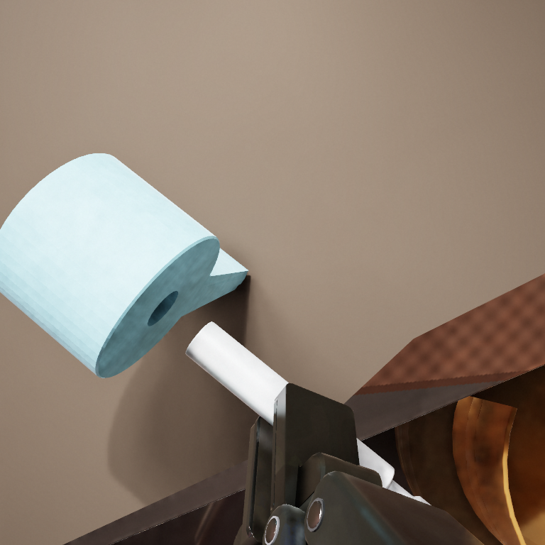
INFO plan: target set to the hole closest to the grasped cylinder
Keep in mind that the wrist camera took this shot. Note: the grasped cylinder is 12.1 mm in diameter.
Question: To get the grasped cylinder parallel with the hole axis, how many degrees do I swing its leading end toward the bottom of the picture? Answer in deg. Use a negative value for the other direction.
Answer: 0
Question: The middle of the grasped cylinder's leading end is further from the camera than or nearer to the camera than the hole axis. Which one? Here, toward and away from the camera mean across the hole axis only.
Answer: further
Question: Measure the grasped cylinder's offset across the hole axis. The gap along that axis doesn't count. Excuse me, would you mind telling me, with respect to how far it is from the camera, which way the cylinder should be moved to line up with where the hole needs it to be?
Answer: Nearer the camera
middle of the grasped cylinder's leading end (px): (198, 337)
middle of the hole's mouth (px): (163, 308)
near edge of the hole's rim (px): (158, 304)
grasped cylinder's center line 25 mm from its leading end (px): (265, 392)
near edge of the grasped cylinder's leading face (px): (195, 335)
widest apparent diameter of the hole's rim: 45 px
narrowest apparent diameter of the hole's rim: 11 px
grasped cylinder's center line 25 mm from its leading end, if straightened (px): (265, 392)
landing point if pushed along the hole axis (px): (165, 310)
